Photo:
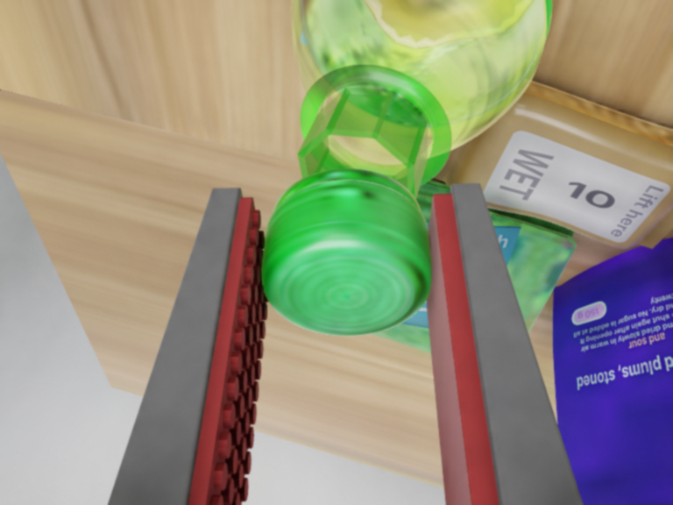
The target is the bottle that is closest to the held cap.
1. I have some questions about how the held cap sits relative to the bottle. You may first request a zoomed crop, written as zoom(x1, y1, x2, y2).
zoom(210, 120, 480, 390)
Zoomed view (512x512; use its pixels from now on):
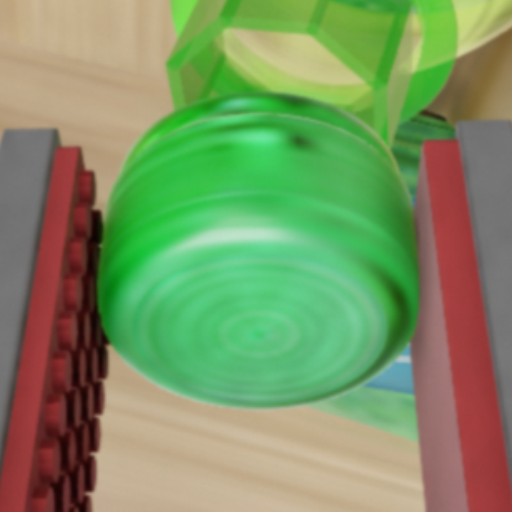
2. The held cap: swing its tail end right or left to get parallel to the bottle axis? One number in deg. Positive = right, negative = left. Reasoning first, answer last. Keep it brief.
Leading end at [259, 194]
10 mm back along its center line: [259, 272]
If it were straight, that would be at [230, 269]
The difference has a component of 27.8 px right
At about 10.65 px/mm, that's 27.8 / 10.65 = 2.6 mm
Its tail end leans asin(2.6 / 10) = 15° that way, so its leading end points left
Answer: -15
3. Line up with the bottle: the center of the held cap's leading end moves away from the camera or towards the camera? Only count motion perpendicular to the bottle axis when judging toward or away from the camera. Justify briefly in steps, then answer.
Leading end at [259, 194], bottle at [277, 110]
Gap along the axis ≈ 9.0 mm
Pushed straight on, it lands at [281, 134]
Its miss has a component of 20.6 px away from the camera
Scale that way ≈ 6.95 px/mm
Offset = 20.6 / 6.95 = 3.0 mm
Answer: towards
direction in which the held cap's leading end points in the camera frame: [0.01, -0.76, 0.64]
